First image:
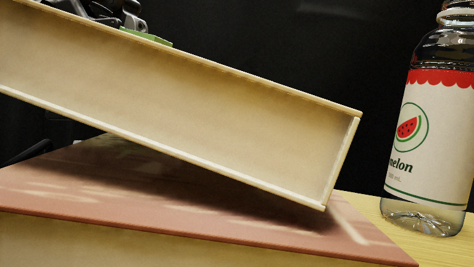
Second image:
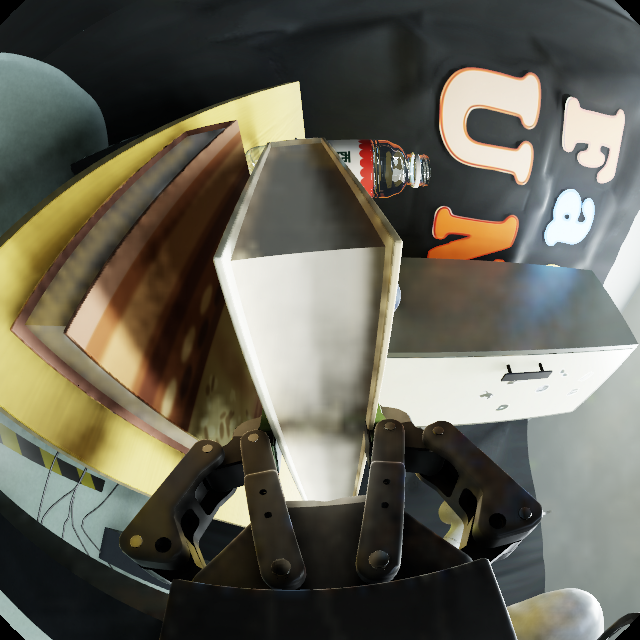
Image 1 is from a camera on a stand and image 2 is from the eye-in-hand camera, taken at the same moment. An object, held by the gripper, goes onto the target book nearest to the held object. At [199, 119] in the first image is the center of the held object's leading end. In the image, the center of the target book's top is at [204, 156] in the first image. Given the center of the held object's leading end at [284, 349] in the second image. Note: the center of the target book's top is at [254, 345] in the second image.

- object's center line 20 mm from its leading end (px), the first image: [207, 93]
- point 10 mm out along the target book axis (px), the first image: [206, 143]
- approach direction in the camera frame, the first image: [-0.16, 0.98, 0.11]
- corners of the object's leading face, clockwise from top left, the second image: [266, 142], [298, 365], [308, 512], [211, 258]
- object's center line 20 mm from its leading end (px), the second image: [314, 346]
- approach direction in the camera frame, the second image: [-0.99, 0.00, 0.11]
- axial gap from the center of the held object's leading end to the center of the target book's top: 26 mm
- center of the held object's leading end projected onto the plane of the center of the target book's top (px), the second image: [248, 348]
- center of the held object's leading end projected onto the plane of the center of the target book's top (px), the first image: [193, 152]
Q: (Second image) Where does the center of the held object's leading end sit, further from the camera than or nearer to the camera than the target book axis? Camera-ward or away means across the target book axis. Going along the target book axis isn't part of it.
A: nearer
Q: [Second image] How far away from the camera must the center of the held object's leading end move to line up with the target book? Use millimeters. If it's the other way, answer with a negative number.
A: 12
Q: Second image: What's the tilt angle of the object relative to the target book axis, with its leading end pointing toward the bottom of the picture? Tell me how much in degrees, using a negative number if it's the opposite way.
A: 6
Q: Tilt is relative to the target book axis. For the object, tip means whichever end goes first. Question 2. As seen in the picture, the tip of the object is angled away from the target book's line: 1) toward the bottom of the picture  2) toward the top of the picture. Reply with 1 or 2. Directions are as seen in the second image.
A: 1
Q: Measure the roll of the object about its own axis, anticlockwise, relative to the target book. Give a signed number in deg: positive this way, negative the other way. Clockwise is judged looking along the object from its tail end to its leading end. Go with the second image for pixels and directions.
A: -10
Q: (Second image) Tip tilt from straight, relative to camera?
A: 7° toward the camera.
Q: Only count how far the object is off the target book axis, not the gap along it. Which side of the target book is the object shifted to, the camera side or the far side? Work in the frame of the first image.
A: The far side, 9 mm.
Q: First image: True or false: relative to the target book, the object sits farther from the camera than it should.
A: True
